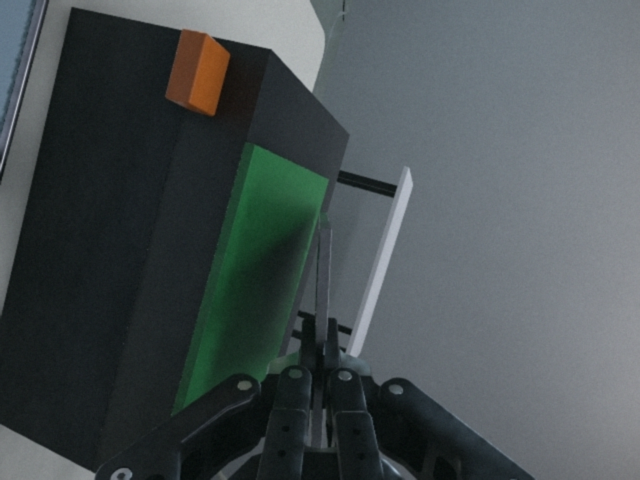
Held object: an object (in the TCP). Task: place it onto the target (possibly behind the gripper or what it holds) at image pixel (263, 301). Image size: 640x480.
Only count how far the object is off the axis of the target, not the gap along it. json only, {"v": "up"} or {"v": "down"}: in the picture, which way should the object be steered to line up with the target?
{"v": "up"}

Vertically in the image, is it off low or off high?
Low

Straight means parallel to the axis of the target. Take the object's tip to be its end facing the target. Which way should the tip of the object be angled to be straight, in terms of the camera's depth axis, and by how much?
Away from the camera, 11°

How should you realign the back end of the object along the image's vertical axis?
Tilt it down

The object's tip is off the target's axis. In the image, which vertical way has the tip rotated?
Down
